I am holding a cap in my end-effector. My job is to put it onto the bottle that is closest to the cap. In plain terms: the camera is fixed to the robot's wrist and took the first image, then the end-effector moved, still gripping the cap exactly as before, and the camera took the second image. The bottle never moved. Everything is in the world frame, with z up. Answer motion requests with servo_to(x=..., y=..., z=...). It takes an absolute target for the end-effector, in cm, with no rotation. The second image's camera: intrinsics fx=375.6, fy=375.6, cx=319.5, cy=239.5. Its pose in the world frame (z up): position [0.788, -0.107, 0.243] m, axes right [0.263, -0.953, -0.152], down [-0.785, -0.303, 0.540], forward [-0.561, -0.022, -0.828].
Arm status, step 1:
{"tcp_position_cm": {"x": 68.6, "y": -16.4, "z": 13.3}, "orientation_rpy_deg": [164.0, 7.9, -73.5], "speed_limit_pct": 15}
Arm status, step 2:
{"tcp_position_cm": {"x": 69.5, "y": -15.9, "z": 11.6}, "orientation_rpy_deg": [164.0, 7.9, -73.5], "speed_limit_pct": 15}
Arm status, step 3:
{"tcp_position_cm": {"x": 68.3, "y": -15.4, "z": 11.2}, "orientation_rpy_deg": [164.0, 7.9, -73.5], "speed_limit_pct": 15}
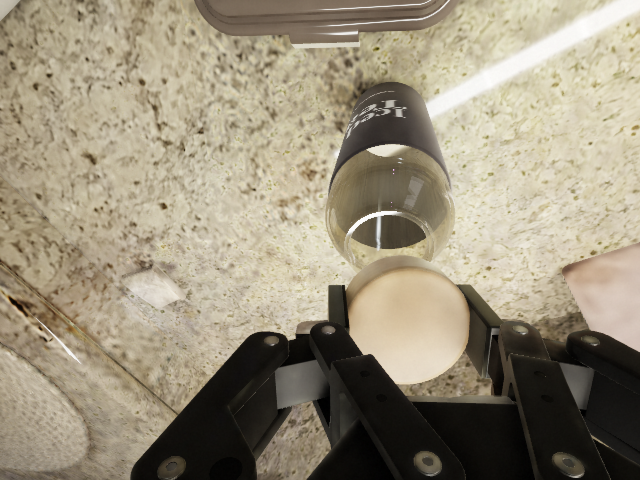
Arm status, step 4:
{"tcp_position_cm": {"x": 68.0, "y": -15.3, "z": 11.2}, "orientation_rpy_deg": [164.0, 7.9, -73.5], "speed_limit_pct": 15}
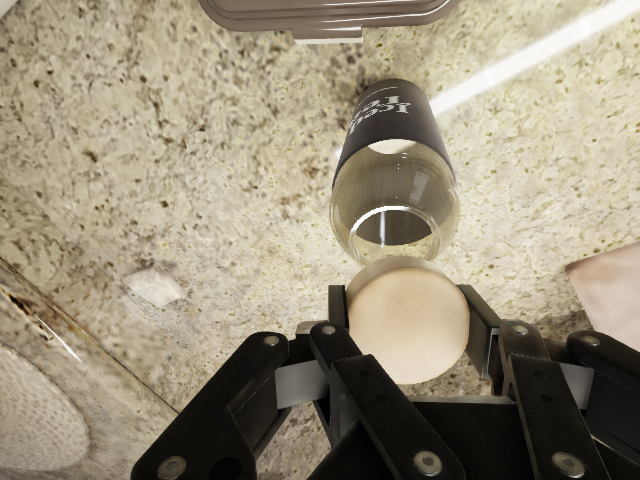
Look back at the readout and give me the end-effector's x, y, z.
{"x": 68.0, "y": -15.3, "z": 11.2}
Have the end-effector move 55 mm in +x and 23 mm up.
servo_to(x=73.5, y=-15.3, z=13.5)
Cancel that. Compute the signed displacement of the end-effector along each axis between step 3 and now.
{"x": -0.3, "y": 0.1, "z": 0.0}
